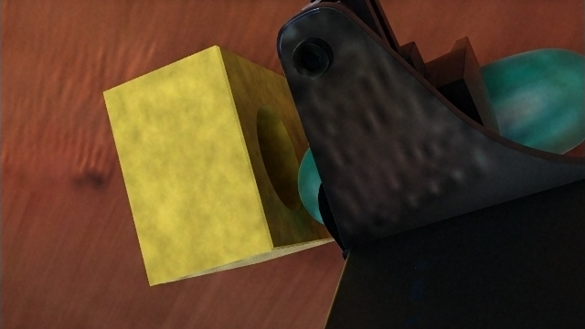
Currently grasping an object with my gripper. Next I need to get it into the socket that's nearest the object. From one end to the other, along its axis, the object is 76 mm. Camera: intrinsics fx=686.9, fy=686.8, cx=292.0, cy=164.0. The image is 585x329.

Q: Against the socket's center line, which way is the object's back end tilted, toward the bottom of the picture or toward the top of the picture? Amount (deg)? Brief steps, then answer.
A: Leading end at [301, 199]
50 mm back along its center line: [492, 122]
If it were straight, that would be at [498, 136]
The difference has a component of 14.3 px toward the top of the picture
At about 4.29 px/mm, that's 14.3 / 4.29 = 3.3 mm
Its back end leans asin(3.3 / 50) = 4° that way, so its leading end points toward the bottom of the picture
Final answer: up, 4°
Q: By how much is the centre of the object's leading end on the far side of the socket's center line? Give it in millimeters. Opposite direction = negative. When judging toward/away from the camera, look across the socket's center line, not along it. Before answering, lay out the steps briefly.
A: Leading end at [301, 199], socket at [280, 156]
Gap along the axis ≈ 0.7 mm
Pushed straight in, it lands at [299, 199]
Its miss has a component of 4.5 px further from the camera
Scale that way ≈ 1.32 px/mm
Offset = 4.5 / 1.32 = 3.4 mm
Final answer: +3.4
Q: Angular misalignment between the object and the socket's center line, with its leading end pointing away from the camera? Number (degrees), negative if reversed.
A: -6
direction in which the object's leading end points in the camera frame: [-0.90, 0.37, 0.22]
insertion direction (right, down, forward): [-0.90, 0.30, 0.32]
